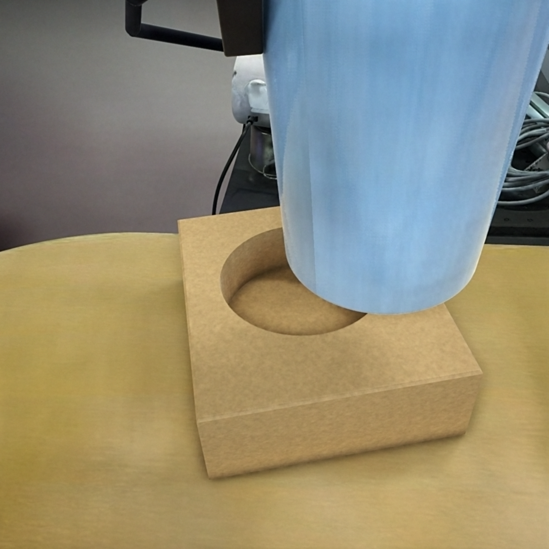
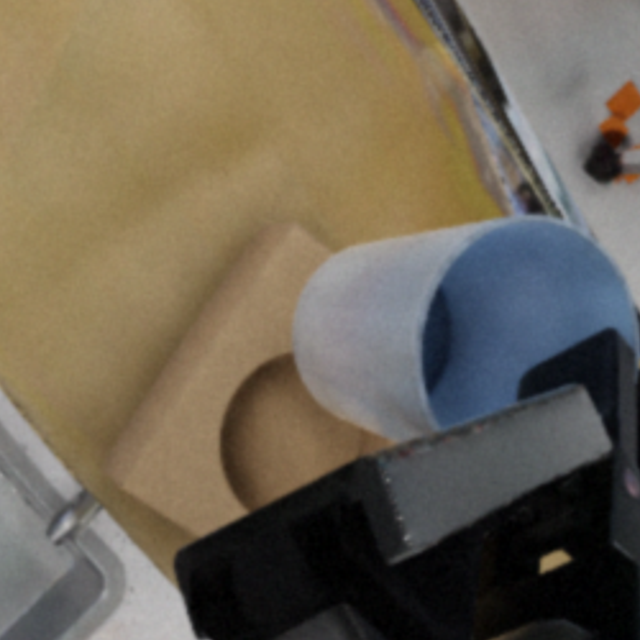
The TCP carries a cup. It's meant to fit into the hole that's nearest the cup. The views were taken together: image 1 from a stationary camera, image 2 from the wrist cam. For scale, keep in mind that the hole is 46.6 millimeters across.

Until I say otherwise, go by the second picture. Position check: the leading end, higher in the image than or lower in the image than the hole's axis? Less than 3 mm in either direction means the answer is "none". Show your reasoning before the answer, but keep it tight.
Leading end at (373, 334), hole at (306, 442)
Gap along the axis ≈ 28.6 mm
Pushed straight in, it lands at (326, 328)
Its miss has a component of 115.5 px toward the top of the picture
Scale that way ≈ 3.95 px/mm
Offset = 115.5 / 3.95 = 29.2 mm
Answer: Higher
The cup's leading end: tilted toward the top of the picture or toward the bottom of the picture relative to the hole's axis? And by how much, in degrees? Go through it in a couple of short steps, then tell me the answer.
Leading end at (373, 334)
50 mm back along its center line: (491, 346)
If it were straight, that would be at (488, 348)
The difference has a component of 2.1 px toward the top of the picture
At about 5.31 px/mm, that's 2.1 / 5.31 = 0.4 mm
Its rear end leans asin(0.4 / 50) = 0° that way
Answer: 0 deg
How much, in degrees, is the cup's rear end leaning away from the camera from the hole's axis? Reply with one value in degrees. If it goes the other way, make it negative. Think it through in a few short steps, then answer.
Leading end at (373, 334)
50 mm back along its center line: (491, 346)
If it were straight, that would be at (488, 348)
The difference has a component of 2.2 px further from the camera
At about 4.51 px/mm, that's 2.2 / 4.51 = 0.5 mm
Its rear end leans asin(0.5 / 50) = 1° that way, so its leading end points nearer to the camera
Answer: 1
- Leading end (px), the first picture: (379, 249)
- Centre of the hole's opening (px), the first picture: (301, 274)
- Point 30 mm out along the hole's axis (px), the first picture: (300, 186)
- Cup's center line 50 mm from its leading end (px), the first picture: (401, 18)
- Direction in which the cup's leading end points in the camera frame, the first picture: [0.04, 0.74, 0.67]
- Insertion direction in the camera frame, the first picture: [0.04, 0.74, 0.67]
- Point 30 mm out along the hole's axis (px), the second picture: (354, 461)
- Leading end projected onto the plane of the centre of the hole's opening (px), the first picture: (370, 336)
